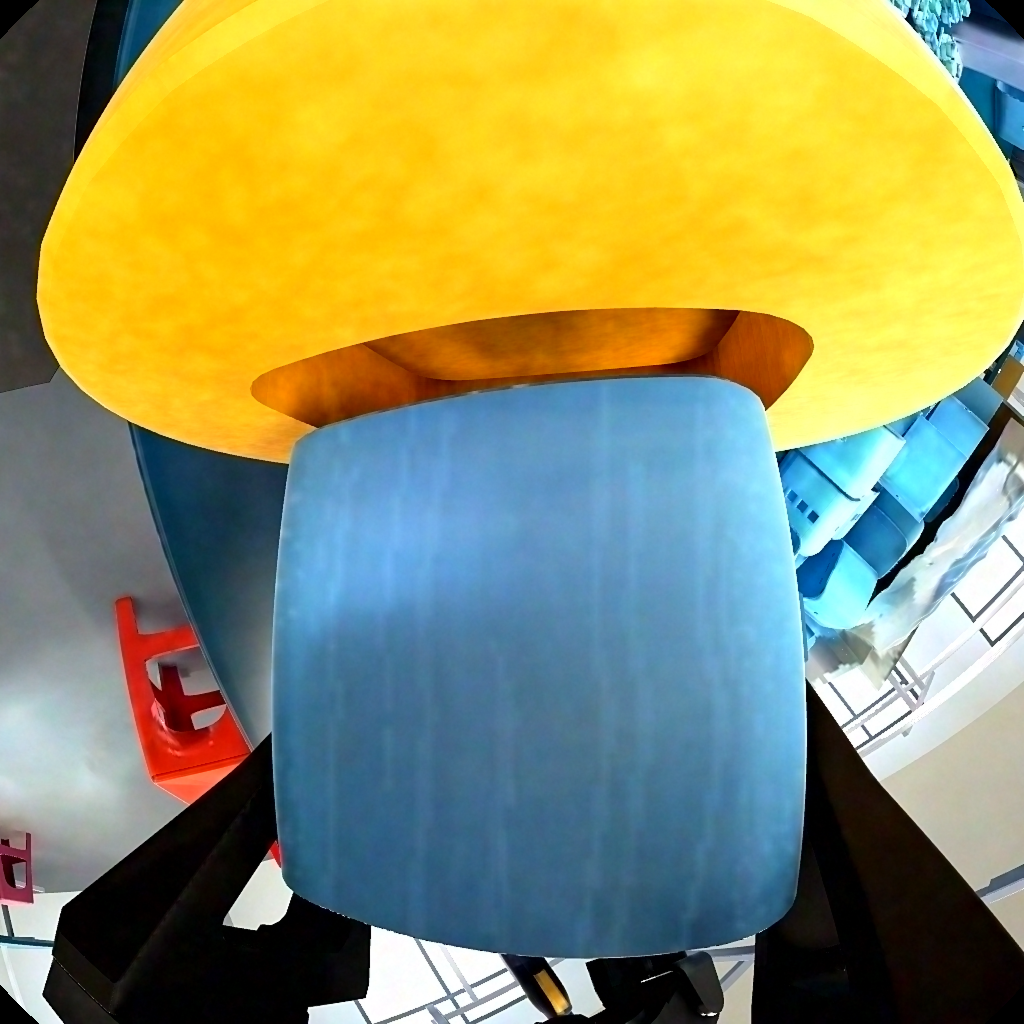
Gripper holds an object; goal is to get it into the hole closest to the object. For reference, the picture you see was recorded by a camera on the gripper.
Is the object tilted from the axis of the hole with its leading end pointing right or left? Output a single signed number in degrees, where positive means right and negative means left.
-0.6
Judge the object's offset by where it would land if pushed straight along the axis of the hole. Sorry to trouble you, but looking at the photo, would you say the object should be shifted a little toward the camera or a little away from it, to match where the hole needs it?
toward
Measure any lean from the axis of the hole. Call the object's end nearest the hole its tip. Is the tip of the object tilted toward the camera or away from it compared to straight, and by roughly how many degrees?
Away from the camera, 14.0°
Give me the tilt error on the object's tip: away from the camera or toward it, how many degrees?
Away from the camera, 14.0°
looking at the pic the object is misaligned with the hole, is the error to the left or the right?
to the left
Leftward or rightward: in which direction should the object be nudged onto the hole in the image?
Rightward
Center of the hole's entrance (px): [542, 417]
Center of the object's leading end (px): [541, 488]
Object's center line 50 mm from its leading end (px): [549, 766]
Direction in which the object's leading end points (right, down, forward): [-0.02, -0.95, 0.30]
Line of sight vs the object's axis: 70.0°
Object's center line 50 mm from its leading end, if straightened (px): [546, 745]
